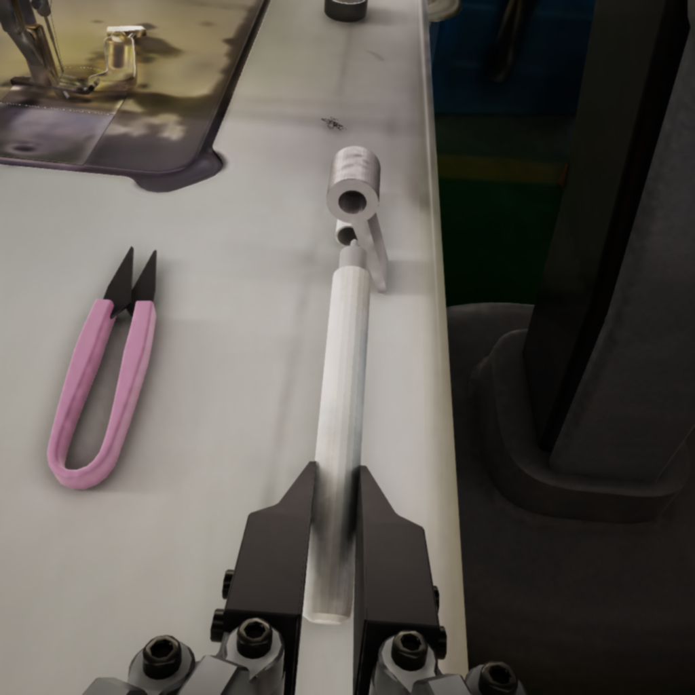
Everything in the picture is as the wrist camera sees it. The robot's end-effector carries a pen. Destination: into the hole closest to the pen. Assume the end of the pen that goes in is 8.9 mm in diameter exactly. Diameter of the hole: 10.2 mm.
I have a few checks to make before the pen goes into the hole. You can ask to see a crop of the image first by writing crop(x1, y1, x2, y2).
crop(260, 150, 460, 350)
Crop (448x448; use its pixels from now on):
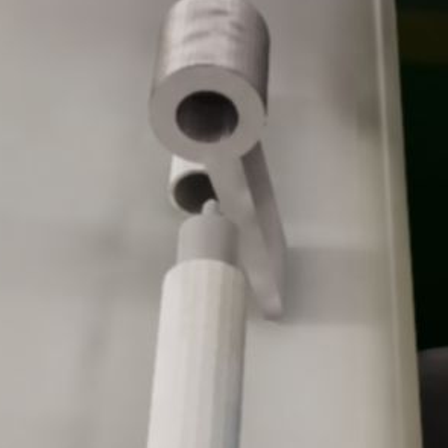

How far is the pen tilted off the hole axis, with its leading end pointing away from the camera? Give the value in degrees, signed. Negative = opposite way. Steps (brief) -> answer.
If it were straight, the pen would be seen about 39° from end-on
It's seen about 48° from end-on
Its back end leans 48 - 39 = 9° away from the camera, so its leading end points toward the camera
Answer: -9

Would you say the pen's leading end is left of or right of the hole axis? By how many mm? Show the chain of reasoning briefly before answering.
Leading end at [211, 201], hole at [207, 117]
Gap along the axis ≈ 23.6 mm
Pushed straight in, it lands at [219, 107]
Its miss has a component of 12.0 px right
Scale that way ≈ 6.21 px/mm
Offset = 12.0 / 6.21 = 1.9 mm
Answer: Right, 1.9 mm

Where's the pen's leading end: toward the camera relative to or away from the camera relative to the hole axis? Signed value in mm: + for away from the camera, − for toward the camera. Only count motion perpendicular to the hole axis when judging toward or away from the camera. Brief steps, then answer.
Leading end at [211, 201], hole at [207, 117]
Gap along the axis ≈ 23.6 mm
Pushed straight in, it lands at [219, 107]
Its miss has a component of 10.9 px toward the camera
Scale that way ≈ 5.2 px/mm
Offset = 10.9 / 5.2 = 2.1 mm
Answer: -2.1

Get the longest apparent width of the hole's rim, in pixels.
63 px

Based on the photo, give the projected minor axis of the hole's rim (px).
52 px

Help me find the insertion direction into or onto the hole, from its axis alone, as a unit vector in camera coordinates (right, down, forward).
[0.06, -0.76, 0.65]
